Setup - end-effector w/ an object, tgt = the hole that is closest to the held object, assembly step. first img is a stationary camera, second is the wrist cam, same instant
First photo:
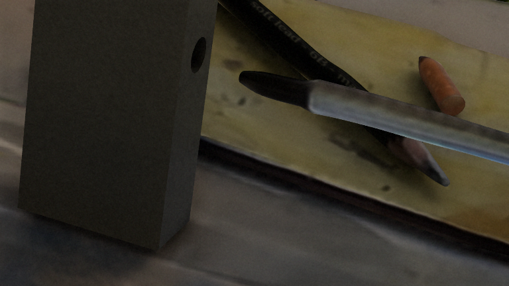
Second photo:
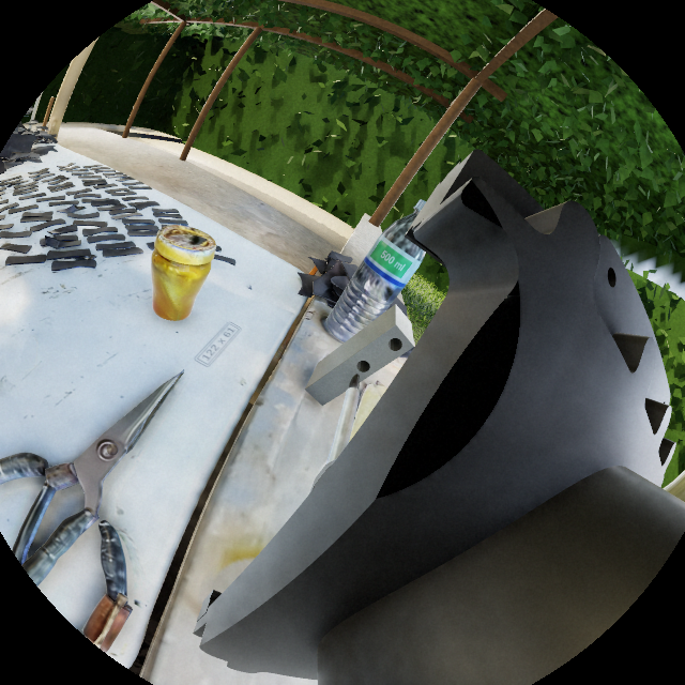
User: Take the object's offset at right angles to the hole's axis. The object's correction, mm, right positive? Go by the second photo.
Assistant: 3 mm
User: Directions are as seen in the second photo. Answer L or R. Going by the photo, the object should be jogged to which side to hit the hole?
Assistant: R
